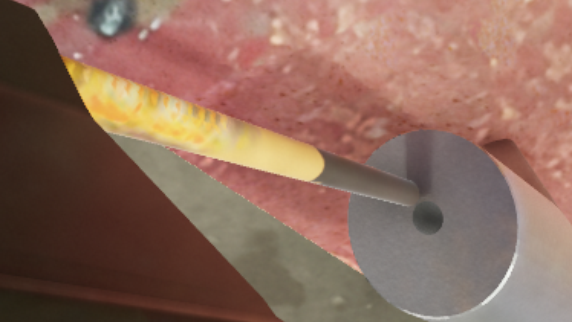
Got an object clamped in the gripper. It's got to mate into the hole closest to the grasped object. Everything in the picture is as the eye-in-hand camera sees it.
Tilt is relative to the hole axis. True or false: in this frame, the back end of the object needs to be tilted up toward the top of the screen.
True
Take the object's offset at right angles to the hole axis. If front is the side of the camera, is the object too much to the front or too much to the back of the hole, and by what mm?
Too much to the back, 5 mm.
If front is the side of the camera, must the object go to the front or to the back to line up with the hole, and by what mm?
To the front, 5 mm.
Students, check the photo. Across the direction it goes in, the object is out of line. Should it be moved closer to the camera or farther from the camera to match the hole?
Closer
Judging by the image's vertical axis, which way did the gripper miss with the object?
Up
